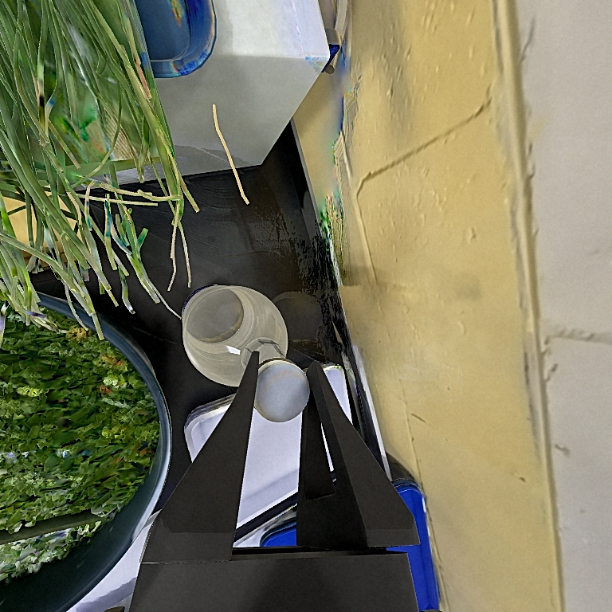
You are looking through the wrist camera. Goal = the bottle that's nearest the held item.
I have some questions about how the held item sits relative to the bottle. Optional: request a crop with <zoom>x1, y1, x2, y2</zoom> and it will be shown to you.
<zoom>210, 330, 330, 450</zoom>
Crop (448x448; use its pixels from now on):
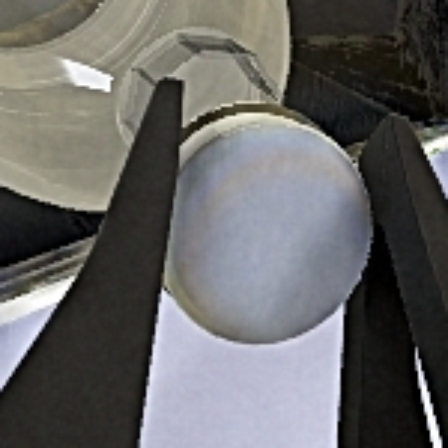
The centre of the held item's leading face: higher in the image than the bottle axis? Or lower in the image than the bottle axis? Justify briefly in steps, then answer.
Leading end at (248,209), bottle at (216,120)
Gap along the axis ≈ 18.4 mm
Pushed straight on, it lands at (211,170)
Its miss has a component of 48.8 px down in the image
Scale that way ≈ 5.67 px/mm
Offset = 48.8 / 5.67 = 8.6 mm
Answer: Lower
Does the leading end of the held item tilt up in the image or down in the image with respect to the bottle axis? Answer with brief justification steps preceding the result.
Leading end at (248,209)
10 mm back along its center line: (259,221)
If it were straight, that would be at (272,235)
The difference has a component of 14.8 px up in the image
At about 6.71 px/mm, that's 14.8 / 6.71 = 2.2 mm
Its tail end leans asin(2.2 / 10) = 13° that way, so its leading end points down in the image
Answer: Down
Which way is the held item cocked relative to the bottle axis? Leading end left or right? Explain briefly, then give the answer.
Leading end at (248,209)
10 mm back along its center line: (259,221)
If it were straight, that would be at (272,235)
The difference has a component of 11.8 px left
At about 6.7 px/mm, that's 11.8 / 6.7 = 1.8 mm
Its tail end leans asin(1.8 / 10) = 10° that way, so its leading end points right
Answer: Right
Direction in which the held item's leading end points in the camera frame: [-0.27, 0.14, 0.95]
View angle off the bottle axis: 25°
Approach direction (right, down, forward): [-0.45, -0.08, 0.89]
